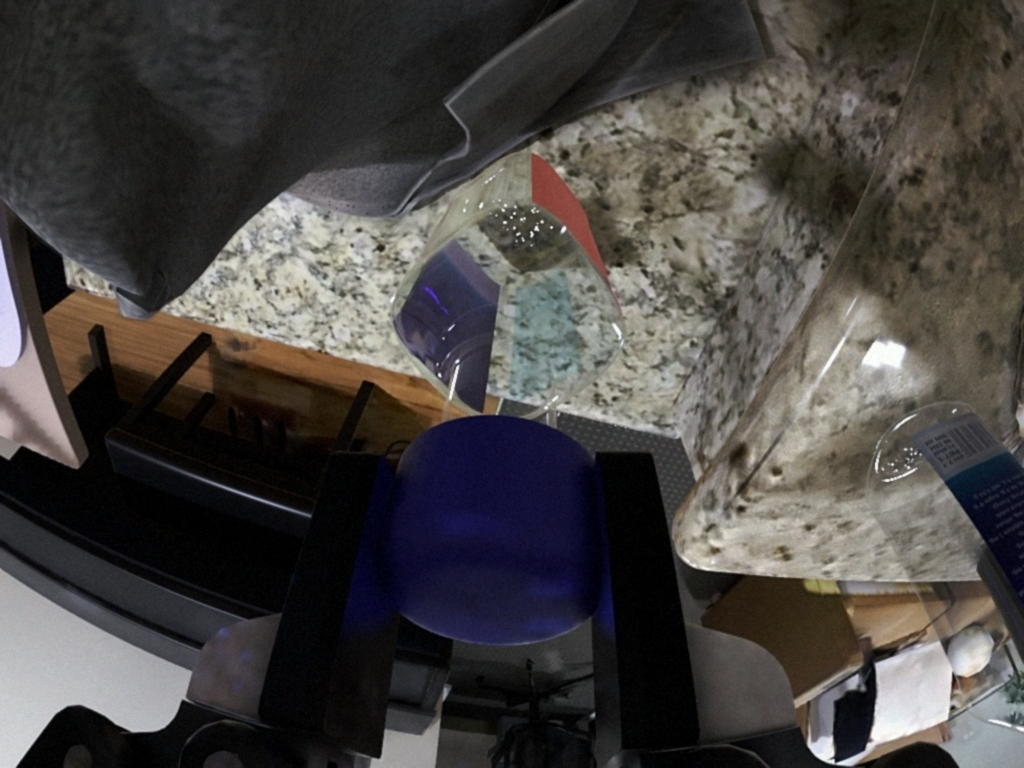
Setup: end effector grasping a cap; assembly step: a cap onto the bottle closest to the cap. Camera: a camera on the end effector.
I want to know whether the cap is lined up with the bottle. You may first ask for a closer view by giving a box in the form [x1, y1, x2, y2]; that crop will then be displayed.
[200, 100, 760, 660]
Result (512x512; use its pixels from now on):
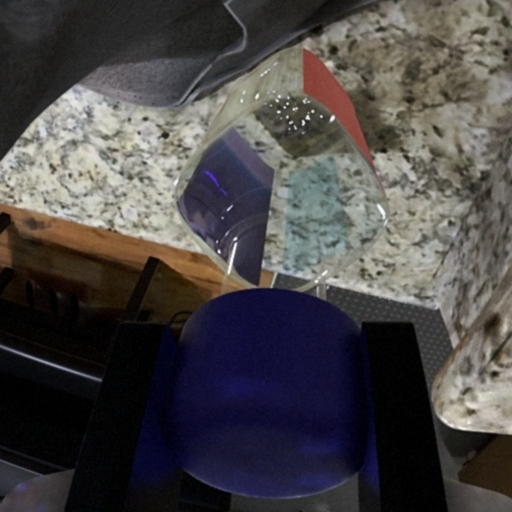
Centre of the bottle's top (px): (273, 300)
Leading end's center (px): (273, 357)
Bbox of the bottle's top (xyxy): [220, 256, 326, 338]
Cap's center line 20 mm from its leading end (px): (262, 465)
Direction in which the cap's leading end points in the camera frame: [0.06, -0.60, 0.80]
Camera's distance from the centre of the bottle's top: 10.8 cm
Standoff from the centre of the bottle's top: 31.7 mm
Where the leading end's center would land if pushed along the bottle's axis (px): (280, 251)

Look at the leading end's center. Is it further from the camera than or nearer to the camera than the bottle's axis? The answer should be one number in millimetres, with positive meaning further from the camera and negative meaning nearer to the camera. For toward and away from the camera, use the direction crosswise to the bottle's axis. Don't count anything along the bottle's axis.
-14.3

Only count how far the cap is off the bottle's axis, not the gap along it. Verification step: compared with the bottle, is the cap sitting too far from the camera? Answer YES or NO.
NO

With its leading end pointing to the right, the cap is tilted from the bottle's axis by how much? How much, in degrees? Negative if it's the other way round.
2

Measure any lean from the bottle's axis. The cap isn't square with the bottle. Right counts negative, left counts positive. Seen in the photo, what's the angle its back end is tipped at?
2°

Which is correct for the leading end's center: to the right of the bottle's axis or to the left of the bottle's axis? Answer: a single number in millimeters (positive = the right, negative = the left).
0.8

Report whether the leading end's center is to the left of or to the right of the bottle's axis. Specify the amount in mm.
Right, 0.8 mm

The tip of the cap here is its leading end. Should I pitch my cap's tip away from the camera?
Yes.
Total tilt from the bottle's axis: 3°
